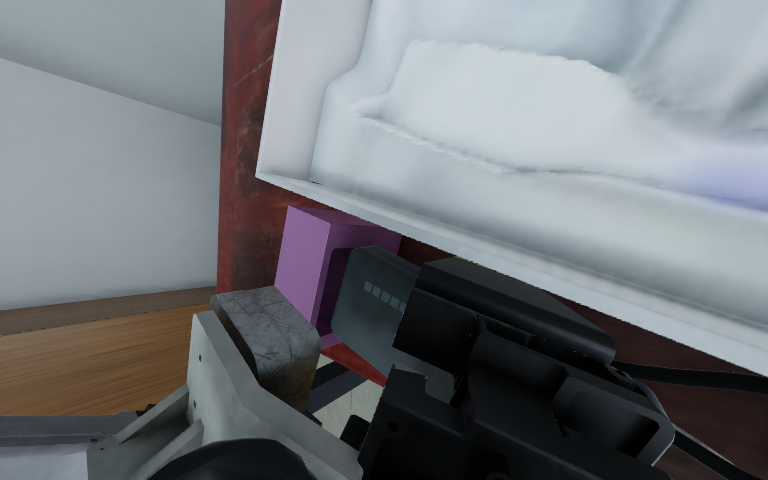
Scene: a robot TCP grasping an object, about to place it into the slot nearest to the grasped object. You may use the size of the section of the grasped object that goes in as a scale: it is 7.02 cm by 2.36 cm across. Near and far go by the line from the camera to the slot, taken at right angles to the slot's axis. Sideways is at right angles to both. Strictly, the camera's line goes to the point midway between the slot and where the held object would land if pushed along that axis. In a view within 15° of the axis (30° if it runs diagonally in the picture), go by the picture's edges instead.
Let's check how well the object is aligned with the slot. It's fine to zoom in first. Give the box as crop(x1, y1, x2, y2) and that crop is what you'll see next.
crop(260, 190, 440, 370)
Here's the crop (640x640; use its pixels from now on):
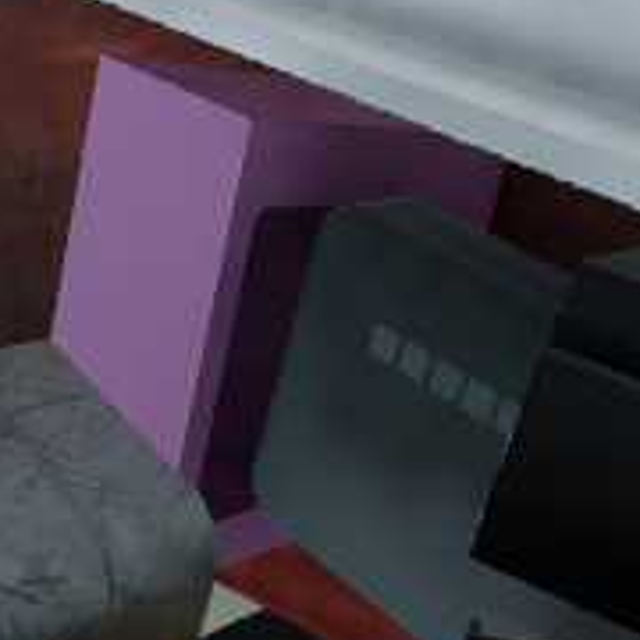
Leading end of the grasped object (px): (317, 341)
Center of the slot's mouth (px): (268, 366)
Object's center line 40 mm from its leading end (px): (471, 442)
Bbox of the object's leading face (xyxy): [243, 199, 389, 483]
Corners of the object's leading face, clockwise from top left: (318, 211), (389, 199), (315, 448), (243, 483)
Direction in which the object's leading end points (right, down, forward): [-0.79, -0.39, 0.48]
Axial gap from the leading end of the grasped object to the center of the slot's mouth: 7.2 mm
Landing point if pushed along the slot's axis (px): (294, 327)
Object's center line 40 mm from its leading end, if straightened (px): (461, 431)
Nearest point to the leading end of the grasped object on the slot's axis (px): (290, 381)
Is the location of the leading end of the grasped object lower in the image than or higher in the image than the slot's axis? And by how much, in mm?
Higher, 9.7 mm
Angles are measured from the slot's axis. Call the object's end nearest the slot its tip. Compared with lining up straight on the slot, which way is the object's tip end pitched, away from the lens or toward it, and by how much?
Toward the lens, 8.9°
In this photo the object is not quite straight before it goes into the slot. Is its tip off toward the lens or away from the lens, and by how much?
Toward the lens, 8.9°
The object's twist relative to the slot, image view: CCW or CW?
CCW
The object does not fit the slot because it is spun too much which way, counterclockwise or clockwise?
counterclockwise
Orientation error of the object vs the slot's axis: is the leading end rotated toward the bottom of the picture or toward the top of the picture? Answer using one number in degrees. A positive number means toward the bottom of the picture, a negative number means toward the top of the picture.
-0.8
